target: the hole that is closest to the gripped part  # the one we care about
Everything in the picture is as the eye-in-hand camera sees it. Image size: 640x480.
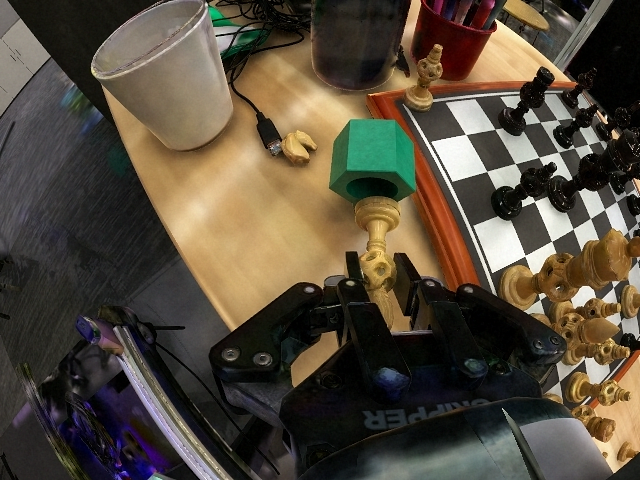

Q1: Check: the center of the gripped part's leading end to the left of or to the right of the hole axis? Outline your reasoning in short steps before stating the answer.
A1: Leading end at (377, 210), hole at (372, 190)
Gap along the axis ≈ 3.7 mm
Pushed straight in, it lands at (378, 204)
Its miss has a component of 6.5 px to the right
Scale that way ≈ 1.57 px/mm
Offset = 6.5 / 1.57 = 4.1 mm
Final answer: right
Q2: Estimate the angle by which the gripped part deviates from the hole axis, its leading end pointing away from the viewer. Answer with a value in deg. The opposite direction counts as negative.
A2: 12
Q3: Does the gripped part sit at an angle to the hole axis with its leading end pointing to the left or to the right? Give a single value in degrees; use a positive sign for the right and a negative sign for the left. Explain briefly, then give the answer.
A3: Leading end at (377, 210)
50 mm back along its center line: (375, 281)
If it were straight, that would be at (373, 285)
The difference has a component of 1.4 px to the right
At about 1.66 px/mm, that's 1.4 / 1.66 = 0.8 mm
Its tail end leans asin(0.8 / 50) = 1° that way, so its leading end points to the left
Final answer: -1
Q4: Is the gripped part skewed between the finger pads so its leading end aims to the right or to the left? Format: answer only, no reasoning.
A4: right
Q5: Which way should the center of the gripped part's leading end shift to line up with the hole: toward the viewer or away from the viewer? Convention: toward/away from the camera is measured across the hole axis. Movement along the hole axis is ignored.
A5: toward
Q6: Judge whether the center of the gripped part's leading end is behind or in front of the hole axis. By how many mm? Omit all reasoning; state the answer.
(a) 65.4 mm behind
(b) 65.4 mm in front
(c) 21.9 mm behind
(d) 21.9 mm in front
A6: c
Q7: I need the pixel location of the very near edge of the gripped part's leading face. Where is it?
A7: (378, 196)
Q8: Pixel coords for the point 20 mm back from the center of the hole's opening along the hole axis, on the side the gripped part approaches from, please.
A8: (370, 221)
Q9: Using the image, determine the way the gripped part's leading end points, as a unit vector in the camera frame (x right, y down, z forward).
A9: [0.12, -0.88, 0.46]
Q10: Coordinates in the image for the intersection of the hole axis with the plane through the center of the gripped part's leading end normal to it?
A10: (371, 195)
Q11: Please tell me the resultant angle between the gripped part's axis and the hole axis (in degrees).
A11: 12°
